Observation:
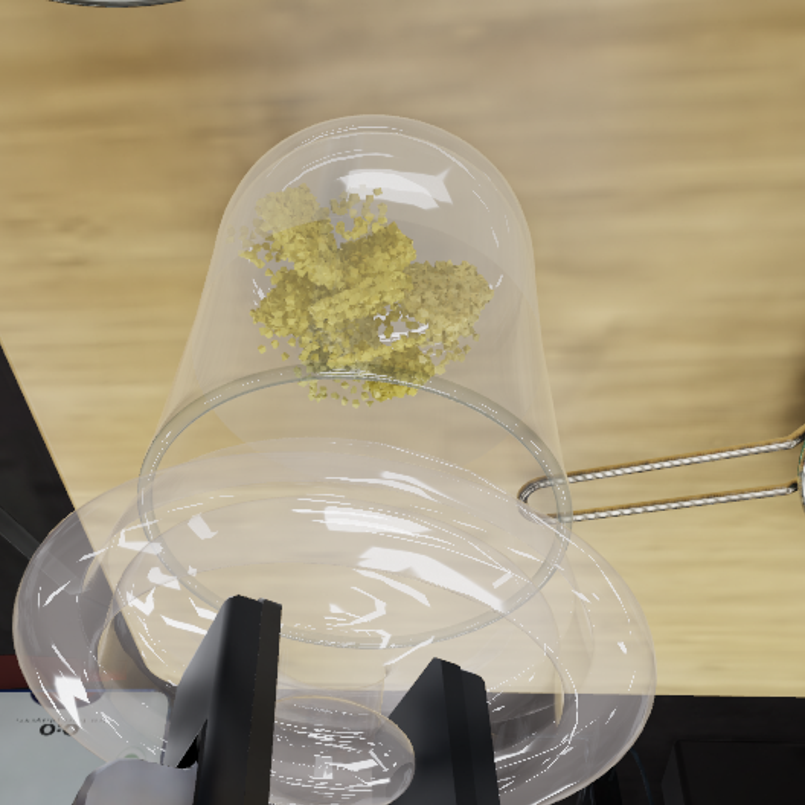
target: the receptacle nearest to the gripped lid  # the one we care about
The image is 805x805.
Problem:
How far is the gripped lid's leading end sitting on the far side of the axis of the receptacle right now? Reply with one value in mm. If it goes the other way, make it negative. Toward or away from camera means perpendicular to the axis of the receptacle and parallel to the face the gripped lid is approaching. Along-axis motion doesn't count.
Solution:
-28
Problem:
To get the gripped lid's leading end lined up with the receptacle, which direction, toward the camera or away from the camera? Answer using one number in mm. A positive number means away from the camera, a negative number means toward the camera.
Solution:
28
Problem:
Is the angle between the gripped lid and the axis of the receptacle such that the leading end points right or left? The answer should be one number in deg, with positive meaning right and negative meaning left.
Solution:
1.2
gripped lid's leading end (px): [338, 597]
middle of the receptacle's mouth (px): [351, 532]
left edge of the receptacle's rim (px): [149, 514]
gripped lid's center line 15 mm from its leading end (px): [328, 685]
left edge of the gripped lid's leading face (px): [109, 573]
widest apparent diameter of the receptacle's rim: 410 px
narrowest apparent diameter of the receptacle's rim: 260 px
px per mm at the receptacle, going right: 5.0
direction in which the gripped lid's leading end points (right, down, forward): [0.09, -0.71, 0.70]
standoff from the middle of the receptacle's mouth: 36 mm
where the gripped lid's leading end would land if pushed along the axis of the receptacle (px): [353, 432]
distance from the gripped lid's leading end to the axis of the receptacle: 28 mm
